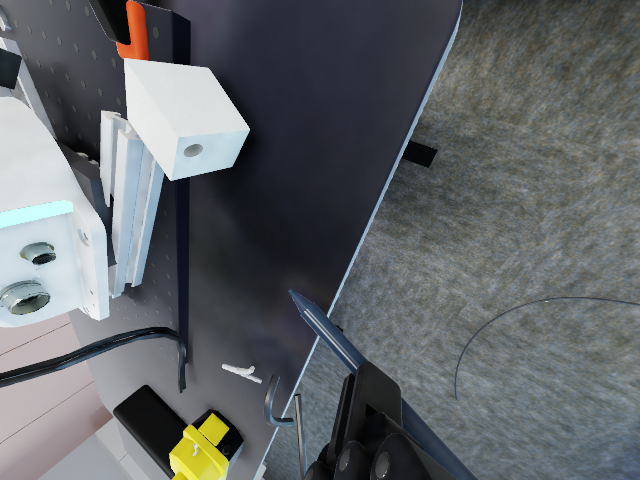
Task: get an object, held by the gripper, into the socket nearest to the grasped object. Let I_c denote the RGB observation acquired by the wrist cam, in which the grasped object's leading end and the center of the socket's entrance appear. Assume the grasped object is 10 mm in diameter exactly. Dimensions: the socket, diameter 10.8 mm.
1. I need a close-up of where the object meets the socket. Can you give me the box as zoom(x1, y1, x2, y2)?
zoom(50, 80, 380, 410)
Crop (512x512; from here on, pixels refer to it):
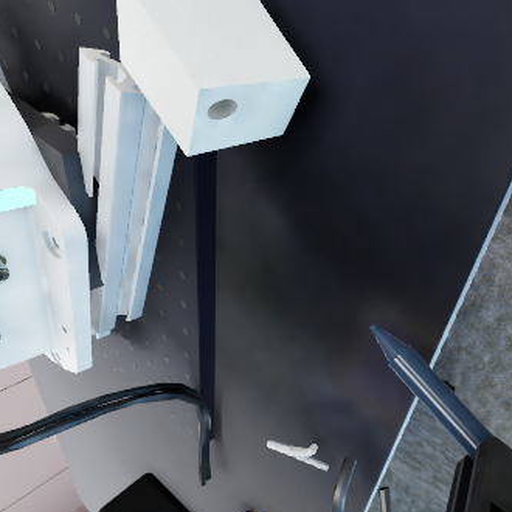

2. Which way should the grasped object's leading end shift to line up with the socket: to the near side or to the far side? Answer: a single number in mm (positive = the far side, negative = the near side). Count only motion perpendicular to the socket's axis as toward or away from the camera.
-0.4

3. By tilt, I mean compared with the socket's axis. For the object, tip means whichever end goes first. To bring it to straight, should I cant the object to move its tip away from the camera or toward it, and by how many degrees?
Tip toward the camera, 18°

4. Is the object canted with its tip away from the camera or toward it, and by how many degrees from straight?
Tip away from the camera, 18°

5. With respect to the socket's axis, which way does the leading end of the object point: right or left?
left

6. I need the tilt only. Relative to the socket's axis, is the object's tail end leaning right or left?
right

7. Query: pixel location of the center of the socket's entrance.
(222, 109)

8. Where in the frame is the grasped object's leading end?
(371, 325)

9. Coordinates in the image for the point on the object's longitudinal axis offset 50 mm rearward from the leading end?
(473, 435)

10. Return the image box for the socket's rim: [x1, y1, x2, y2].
[207, 99, 237, 119]

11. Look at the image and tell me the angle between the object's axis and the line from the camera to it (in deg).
80°

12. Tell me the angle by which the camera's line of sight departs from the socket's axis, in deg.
59°

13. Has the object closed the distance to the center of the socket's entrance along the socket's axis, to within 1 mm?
no

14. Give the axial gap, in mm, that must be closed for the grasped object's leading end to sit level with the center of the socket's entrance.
93.5 mm

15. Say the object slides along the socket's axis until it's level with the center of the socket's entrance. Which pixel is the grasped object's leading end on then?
(224, 109)
